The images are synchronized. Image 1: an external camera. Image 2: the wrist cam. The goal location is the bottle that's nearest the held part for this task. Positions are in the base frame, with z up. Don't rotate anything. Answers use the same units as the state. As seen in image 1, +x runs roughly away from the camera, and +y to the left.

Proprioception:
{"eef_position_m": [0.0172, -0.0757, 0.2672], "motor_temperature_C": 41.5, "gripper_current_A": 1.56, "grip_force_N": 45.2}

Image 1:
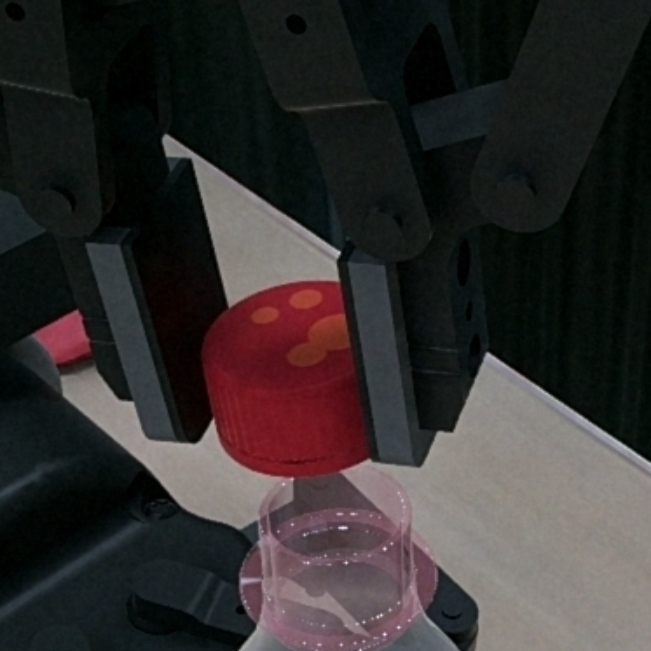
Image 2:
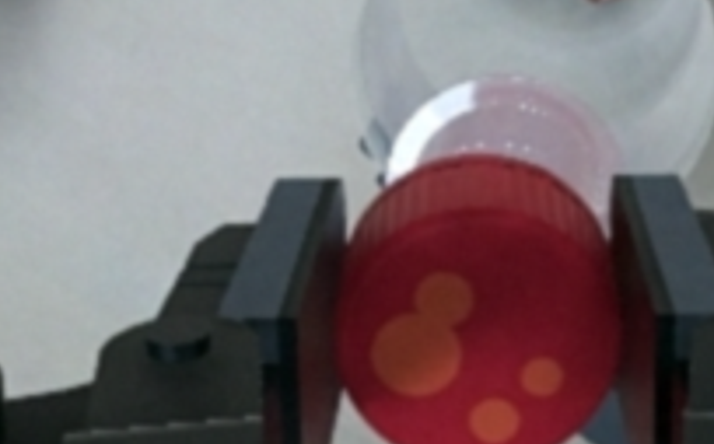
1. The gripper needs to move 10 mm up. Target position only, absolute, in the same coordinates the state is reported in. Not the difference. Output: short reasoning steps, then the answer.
Now at [0.0172, -0.0757, 0.2672]
Move by [0.0000, 0.0000, 0.0100]
x: 0.0172 + 0.0000 = 0.0172
y: -0.0757 + 0.0000 = -0.0757
z: 0.2672 + 0.0100 = 0.2772
So: [0.0172, -0.0757, 0.2772]
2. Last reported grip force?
45.2 N
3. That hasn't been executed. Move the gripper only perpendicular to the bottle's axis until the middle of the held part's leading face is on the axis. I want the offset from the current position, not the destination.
[0.0047, -0.0015, 0.0000]
